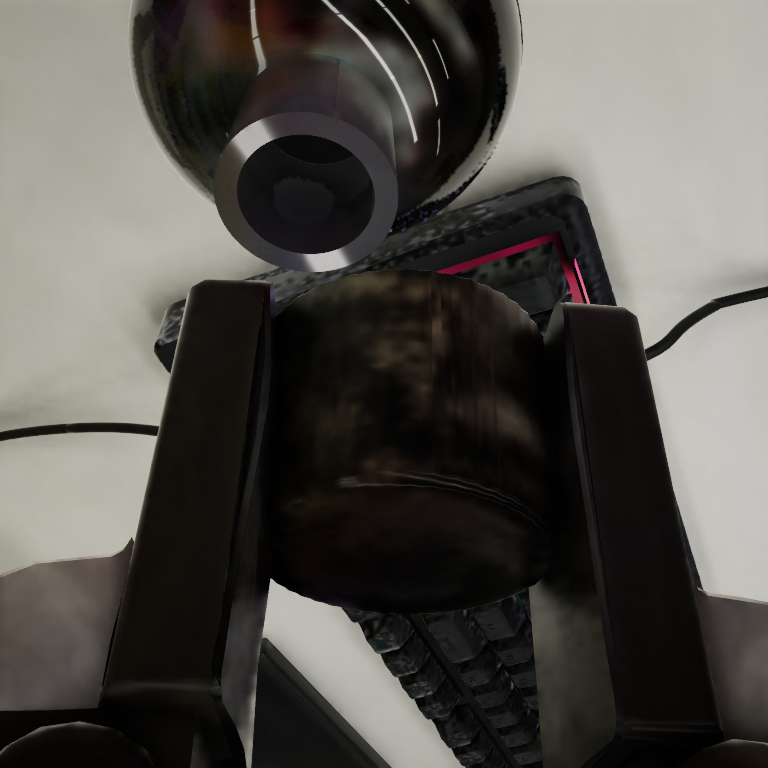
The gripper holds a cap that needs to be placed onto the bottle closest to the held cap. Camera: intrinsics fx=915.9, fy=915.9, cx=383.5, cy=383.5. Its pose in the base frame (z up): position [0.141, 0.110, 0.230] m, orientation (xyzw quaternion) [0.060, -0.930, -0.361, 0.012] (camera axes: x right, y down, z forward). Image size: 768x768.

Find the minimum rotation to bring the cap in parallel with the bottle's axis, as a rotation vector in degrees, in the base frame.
[12, 1, 0]
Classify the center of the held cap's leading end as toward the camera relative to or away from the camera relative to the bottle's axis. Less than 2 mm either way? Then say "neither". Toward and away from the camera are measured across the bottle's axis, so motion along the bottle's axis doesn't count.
neither
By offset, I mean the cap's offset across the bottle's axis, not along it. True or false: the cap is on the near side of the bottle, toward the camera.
True
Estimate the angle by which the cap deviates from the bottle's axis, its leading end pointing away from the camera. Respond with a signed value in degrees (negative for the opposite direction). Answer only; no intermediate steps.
-12
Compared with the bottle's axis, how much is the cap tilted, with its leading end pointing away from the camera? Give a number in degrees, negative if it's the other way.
-12
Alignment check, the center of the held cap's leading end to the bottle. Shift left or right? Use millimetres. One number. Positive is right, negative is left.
-11.9
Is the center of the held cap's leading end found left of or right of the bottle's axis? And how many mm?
Right, 11.9 mm
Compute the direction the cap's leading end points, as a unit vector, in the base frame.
[0.02, -0.20, -0.98]
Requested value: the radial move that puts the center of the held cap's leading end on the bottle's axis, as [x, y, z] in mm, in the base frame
[11.8, 1.8, 0.0]
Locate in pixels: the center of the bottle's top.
(305, 197)
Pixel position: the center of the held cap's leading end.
(403, 362)
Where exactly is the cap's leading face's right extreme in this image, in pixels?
(543, 372)
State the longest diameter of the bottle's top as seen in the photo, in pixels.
185 px
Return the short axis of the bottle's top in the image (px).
159 px
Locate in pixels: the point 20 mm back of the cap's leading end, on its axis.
(401, 555)
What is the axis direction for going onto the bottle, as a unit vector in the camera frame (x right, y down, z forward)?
[0.02, -0.67, 0.74]
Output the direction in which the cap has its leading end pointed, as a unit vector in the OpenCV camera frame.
[0.02, -0.81, 0.59]
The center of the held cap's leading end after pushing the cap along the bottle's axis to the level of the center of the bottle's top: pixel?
(405, 196)
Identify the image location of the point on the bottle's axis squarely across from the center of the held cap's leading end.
(278, 363)
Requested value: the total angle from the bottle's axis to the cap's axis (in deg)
12°
